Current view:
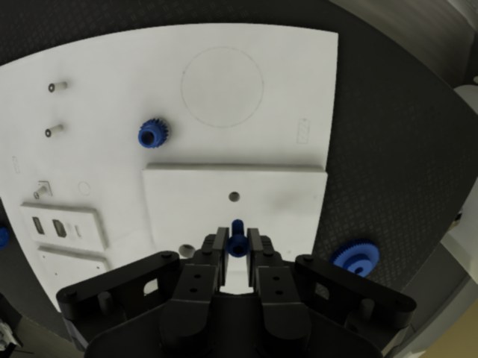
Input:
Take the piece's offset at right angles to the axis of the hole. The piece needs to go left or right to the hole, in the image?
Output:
Left
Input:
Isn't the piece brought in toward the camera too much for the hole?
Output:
No
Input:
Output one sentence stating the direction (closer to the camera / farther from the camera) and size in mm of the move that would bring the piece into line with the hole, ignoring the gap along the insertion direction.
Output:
Move it 4.2 mm closer to the camera.
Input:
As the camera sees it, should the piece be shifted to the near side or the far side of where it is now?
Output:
the near side
